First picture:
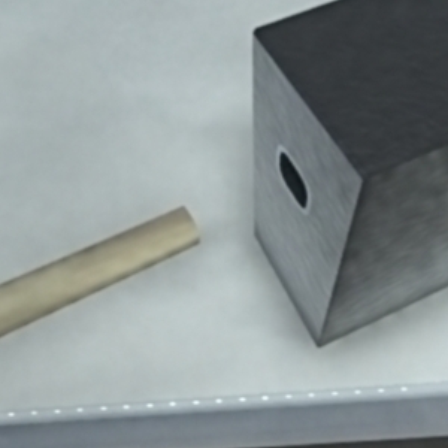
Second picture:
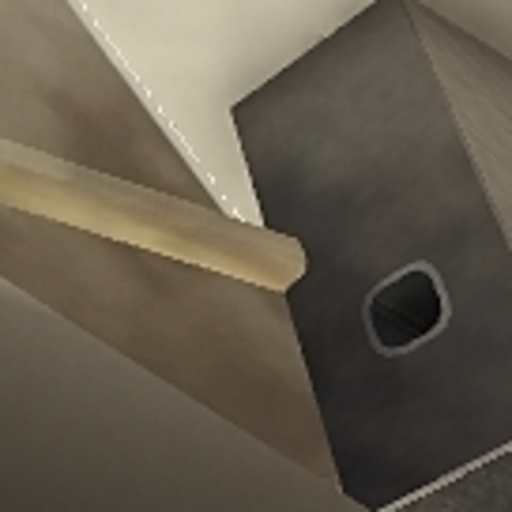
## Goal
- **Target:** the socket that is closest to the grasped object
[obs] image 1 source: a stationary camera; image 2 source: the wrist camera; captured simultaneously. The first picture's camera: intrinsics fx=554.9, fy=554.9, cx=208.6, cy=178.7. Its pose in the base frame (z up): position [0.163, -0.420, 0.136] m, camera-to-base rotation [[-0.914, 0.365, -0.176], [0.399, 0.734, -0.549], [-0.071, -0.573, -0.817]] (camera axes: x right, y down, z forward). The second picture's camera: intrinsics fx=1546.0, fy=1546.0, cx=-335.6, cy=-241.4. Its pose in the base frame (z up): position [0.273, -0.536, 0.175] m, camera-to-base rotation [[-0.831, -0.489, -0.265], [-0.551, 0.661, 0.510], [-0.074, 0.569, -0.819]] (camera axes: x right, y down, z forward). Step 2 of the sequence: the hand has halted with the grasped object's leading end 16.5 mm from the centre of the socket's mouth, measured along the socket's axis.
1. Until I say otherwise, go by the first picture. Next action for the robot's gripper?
Tilt the grasped object's rear end 8° away from the camera, pivoting on its leading end. Move the grasped object 0.19 cm away from the camera. Then guide it straight in.

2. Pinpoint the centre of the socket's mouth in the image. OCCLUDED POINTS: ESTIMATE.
[292, 180]

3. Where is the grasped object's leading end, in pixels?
[190, 224]

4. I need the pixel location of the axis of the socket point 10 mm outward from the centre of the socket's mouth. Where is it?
[230, 205]

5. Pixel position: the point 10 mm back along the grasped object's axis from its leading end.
[122, 254]

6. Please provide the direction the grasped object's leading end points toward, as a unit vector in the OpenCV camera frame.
[0.88, -0.36, 0.32]

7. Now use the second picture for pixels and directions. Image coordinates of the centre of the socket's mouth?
[404, 309]

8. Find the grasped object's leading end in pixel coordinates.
[285, 264]

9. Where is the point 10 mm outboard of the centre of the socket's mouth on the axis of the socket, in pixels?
[336, 271]

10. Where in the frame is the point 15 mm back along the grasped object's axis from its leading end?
[169, 224]

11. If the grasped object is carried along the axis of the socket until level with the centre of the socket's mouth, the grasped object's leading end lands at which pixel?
[399, 327]

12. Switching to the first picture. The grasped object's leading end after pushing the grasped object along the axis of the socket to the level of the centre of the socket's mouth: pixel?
[297, 180]
